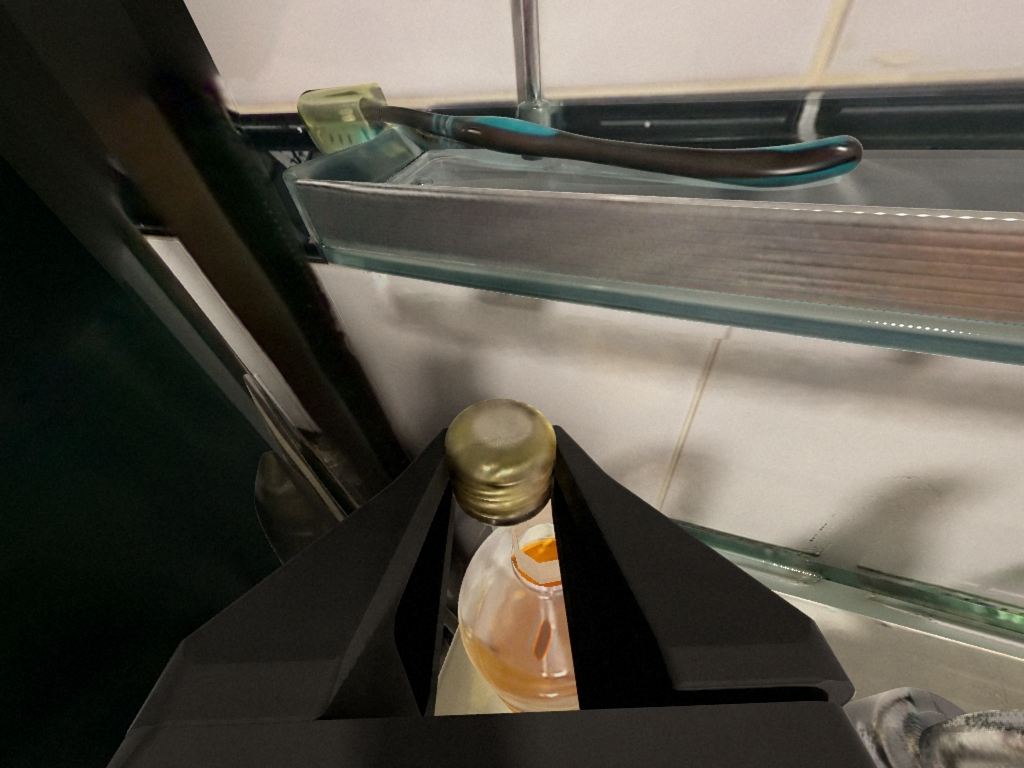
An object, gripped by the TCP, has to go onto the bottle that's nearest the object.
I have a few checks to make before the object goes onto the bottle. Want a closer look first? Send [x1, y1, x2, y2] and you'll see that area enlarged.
[410, 400, 620, 610]
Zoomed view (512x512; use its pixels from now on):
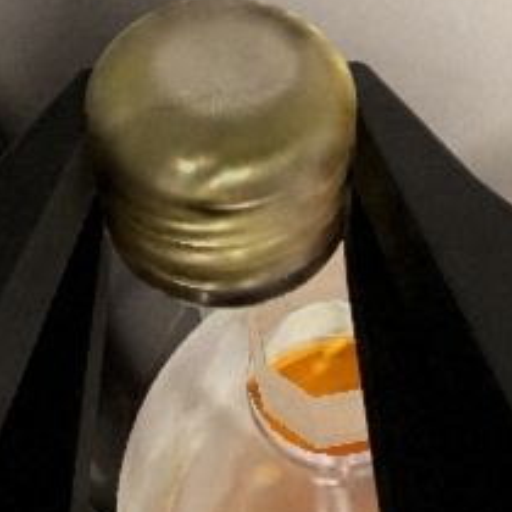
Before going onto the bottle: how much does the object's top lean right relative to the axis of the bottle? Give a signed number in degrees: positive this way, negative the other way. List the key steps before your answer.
Bottom at (226, 188)
10 mm back along its center line: (225, 140)
If it were straight, that would be at (215, 139)
The difference has a component of 9.8 px right
At about 9.3 px/mm, that's 9.8 / 9.3 = 1.1 mm
Its top leans asin(1.1 / 10) = 6° that way, so its bottom points left
=> 6
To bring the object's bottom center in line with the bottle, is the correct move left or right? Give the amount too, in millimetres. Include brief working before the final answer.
Bottom at (226, 188), bottle at (329, 318)
Gap along the axis ≈ 29.9 mm
Pushed straight on, it lands at (251, 305)
Its miss has a component of 74.6 px left
Scale that way ≈ 7.39 px/mm
Offset = 74.6 / 7.39 = 10.1 mm
=> right, 10.1 mm
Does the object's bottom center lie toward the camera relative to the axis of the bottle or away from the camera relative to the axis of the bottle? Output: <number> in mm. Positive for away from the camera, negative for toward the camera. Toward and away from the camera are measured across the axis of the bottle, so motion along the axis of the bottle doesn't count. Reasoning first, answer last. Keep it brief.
Bottom at (226, 188), bottle at (329, 318)
Gap along the axis ≈ 29.9 mm
Pushed straight on, it lands at (251, 305)
Its miss has a component of 25.9 px away from the camera
Scale that way ≈ 7.13 px/mm
Offset = 25.9 / 7.13 = 3.6 mm
=> 3.6
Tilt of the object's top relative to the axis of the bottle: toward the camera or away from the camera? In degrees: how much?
toward, 1°
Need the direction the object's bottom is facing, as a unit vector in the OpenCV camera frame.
[-0.01, 0.69, 0.72]
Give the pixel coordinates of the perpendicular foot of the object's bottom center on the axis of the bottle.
(318, 202)
